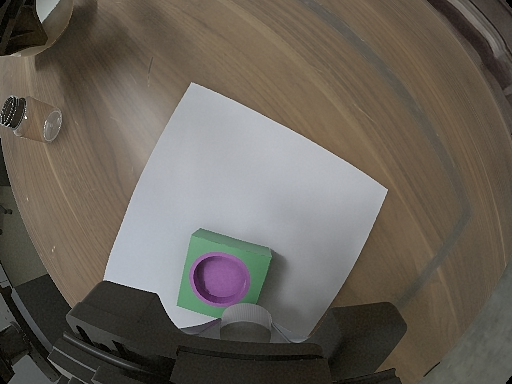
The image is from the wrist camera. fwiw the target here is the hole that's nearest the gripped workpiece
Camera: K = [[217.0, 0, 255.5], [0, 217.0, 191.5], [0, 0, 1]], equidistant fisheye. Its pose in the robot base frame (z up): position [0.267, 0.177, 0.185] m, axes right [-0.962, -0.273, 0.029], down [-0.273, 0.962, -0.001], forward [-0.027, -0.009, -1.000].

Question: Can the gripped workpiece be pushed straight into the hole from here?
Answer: Not yet. Tilt the gripped workpiece's tail end 15 degrees closer to the camera, pivoting on its leading end. Move the gripped workpiece 25 mm left and 26 mm closer to the camera. Then guide it straight in.
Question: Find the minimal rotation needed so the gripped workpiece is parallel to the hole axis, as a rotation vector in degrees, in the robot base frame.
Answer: [15, 2, 0]
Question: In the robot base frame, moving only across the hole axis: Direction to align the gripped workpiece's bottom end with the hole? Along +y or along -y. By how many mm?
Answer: -y, 22 mm
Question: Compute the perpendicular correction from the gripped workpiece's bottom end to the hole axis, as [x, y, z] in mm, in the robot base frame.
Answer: [28.1, -22.3, 0.0]
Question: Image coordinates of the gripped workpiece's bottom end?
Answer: (247, 319)
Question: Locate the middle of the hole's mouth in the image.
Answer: (219, 280)
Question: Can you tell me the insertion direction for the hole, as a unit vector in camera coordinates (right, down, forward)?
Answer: [-0.03, 0.00, 1.00]
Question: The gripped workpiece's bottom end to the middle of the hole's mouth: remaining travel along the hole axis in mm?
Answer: 9 mm
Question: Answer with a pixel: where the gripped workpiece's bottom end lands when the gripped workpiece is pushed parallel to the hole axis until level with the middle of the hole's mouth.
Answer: (247, 313)
